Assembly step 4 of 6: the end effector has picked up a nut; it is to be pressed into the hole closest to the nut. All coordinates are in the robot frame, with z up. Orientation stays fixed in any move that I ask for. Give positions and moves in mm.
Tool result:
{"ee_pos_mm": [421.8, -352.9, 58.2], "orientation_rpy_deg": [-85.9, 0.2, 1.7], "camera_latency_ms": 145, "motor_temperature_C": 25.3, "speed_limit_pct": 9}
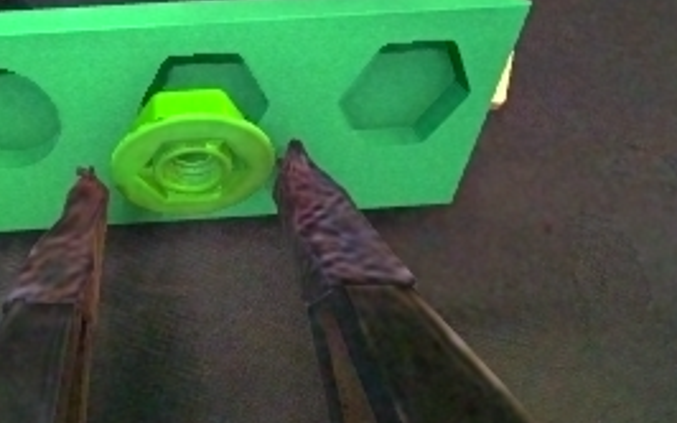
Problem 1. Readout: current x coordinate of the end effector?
421.8
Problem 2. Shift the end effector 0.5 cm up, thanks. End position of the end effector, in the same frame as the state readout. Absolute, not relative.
[421.8, -352.9, 63.2]
